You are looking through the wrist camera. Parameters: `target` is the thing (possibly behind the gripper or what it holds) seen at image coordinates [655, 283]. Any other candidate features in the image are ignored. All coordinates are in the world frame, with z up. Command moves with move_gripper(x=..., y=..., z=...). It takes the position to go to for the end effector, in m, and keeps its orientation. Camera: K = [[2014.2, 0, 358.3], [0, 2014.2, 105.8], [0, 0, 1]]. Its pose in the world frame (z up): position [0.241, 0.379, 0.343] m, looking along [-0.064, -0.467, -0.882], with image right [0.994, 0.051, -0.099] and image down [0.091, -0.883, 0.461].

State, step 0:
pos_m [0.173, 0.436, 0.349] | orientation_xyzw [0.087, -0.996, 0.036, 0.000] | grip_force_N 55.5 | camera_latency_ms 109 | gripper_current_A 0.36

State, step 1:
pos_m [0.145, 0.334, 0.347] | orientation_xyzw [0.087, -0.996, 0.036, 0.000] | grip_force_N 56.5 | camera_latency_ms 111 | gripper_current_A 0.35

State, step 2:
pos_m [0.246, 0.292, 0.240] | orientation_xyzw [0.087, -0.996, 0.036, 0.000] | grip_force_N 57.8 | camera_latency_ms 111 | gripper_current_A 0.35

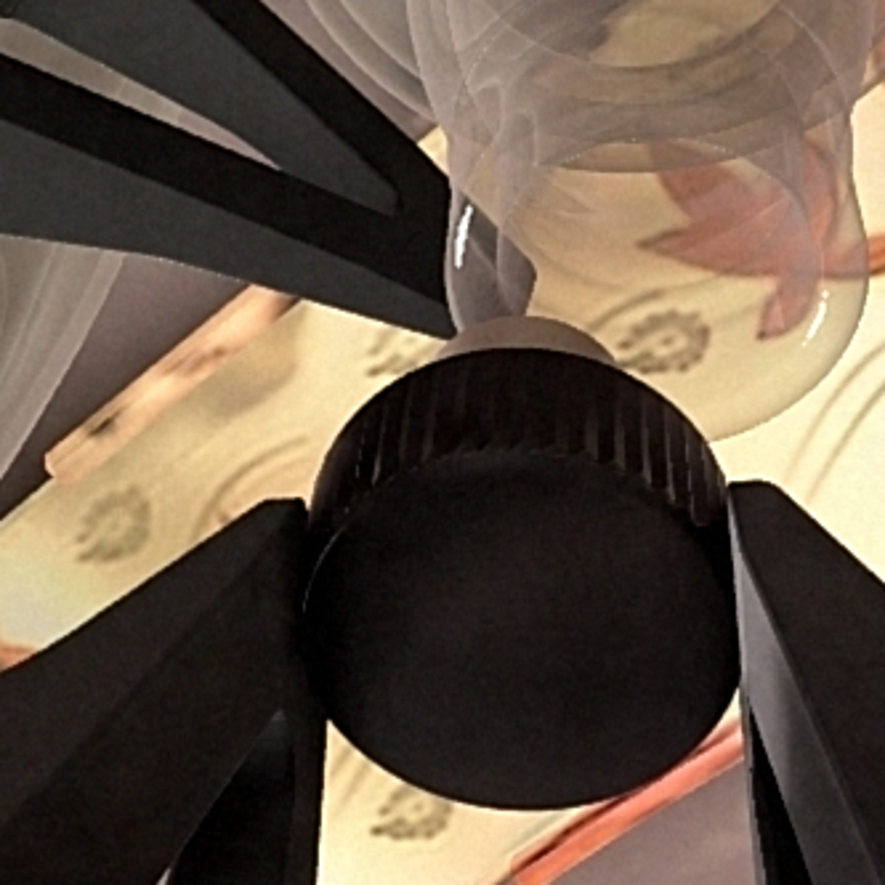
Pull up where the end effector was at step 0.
[0.173, 0.436, 0.349]
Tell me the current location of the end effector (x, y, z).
[0.246, 0.292, 0.240]
